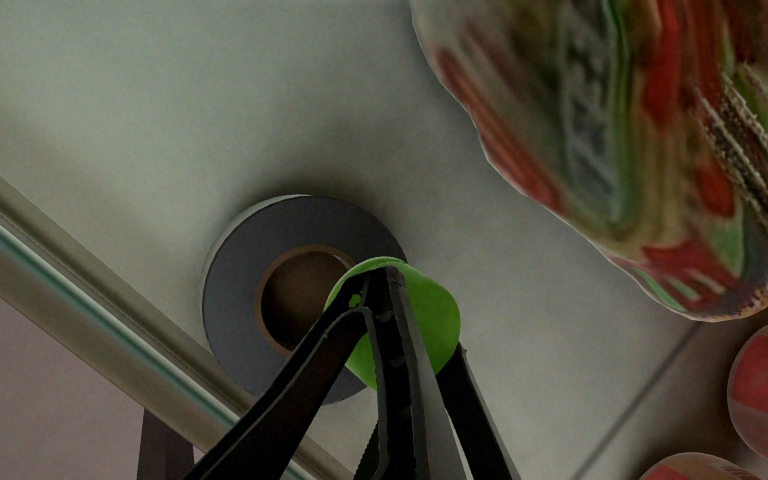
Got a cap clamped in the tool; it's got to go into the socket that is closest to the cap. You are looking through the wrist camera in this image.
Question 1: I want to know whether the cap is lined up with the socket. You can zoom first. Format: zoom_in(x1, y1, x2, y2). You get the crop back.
zoom_in(180, 180, 460, 460)
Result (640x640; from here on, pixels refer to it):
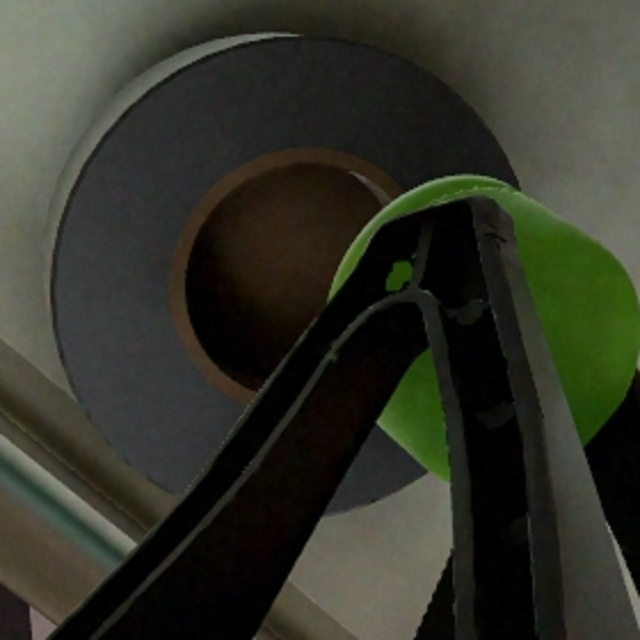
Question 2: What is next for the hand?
Swing the cap's tail end 14° left and 14° up in the image, pivoting on its leading end. Shift the cap 7.5 mm left and 4.0 mm down in the image. Then slide it straight in.
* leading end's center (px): [440, 298]
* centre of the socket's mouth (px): [305, 281]
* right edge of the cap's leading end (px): [548, 277]
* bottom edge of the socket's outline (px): [307, 399]
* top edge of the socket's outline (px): [304, 162]
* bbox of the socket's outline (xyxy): [185, 163, 419, 399]
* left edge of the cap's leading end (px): [322, 321]
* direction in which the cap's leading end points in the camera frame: [-0.53, -0.31, 0.79]
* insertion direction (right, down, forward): [-0.32, -0.08, 0.94]
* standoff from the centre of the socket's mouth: 36.0 mm
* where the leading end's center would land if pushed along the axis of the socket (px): [359, 249]
